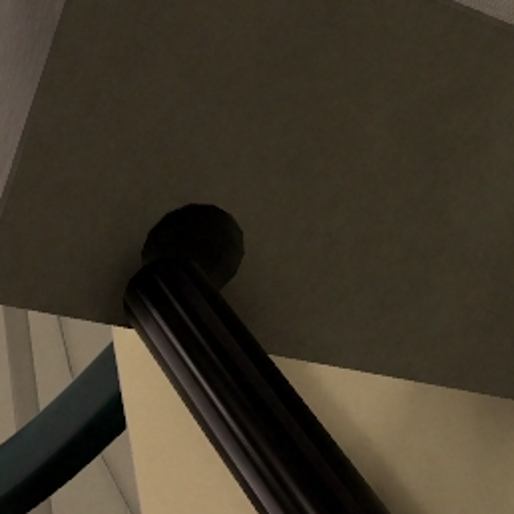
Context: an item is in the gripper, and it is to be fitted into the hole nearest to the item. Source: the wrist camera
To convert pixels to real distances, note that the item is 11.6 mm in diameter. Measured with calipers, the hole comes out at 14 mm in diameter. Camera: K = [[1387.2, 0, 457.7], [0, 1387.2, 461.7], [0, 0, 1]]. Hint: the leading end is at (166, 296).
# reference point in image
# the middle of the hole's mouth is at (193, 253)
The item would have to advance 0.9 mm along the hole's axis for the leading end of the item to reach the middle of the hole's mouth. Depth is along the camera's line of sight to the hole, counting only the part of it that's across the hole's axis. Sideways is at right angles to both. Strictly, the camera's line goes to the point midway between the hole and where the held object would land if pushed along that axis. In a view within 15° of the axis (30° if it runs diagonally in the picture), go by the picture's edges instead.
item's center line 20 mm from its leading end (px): (226, 379)
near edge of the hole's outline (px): (165, 214)
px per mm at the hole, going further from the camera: 6.7
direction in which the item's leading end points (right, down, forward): [-0.50, -0.57, 0.65]
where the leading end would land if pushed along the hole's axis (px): (163, 292)

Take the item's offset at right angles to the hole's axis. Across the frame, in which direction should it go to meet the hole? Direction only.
right

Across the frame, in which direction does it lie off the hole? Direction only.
left

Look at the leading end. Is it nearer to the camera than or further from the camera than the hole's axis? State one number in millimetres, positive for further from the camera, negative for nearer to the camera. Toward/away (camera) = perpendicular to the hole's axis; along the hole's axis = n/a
2.2

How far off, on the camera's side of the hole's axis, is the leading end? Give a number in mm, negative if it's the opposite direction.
-2.2

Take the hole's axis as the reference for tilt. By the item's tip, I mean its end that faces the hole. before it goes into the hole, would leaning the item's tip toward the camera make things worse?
yes

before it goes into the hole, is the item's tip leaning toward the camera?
yes
